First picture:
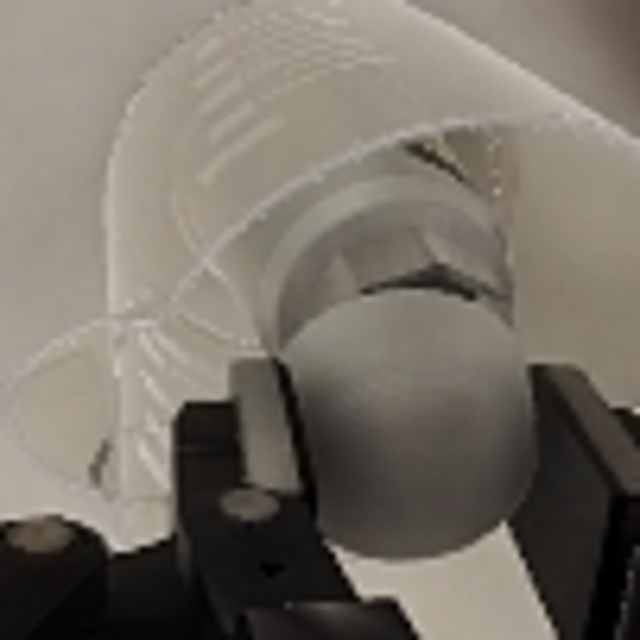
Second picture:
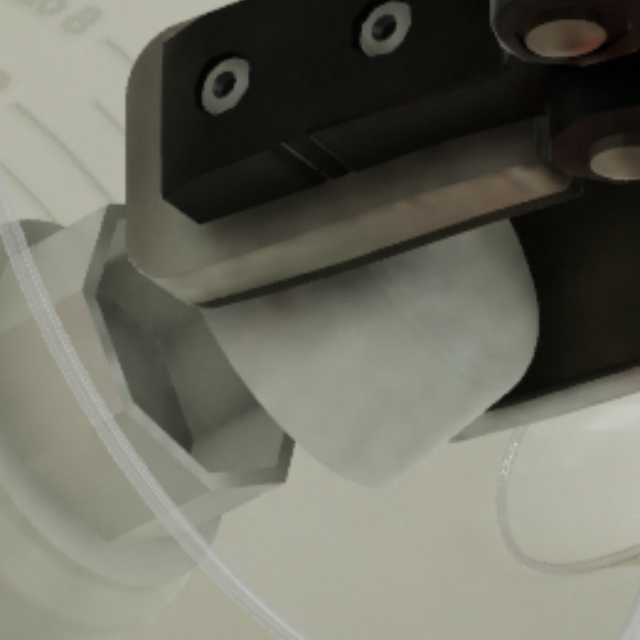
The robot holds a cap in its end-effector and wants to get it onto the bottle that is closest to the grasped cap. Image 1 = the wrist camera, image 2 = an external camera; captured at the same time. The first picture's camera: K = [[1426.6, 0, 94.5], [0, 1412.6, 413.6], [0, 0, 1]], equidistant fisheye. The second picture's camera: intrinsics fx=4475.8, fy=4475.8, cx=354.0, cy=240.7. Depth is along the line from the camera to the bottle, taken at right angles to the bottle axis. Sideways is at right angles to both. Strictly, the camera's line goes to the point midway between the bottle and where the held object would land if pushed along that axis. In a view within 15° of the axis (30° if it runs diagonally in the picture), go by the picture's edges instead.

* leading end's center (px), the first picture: (398, 397)
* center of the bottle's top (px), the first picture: (422, 359)
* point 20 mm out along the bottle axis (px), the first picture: (472, 445)
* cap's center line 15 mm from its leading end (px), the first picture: (415, 483)
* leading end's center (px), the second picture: (290, 311)
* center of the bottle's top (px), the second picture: (197, 343)
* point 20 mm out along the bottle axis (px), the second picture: (386, 243)
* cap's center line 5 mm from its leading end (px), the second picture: (339, 280)
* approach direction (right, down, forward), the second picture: [-0.75, 0.40, 0.52]
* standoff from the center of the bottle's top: 6 mm
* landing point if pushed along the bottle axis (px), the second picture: (233, 341)
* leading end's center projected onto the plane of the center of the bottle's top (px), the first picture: (385, 372)
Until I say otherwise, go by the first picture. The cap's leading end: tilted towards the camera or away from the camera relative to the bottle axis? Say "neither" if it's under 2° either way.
towards
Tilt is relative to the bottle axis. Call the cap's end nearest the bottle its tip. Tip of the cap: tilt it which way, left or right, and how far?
11° to the left
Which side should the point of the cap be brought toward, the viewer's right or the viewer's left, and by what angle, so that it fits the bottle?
The viewer's left, 11°
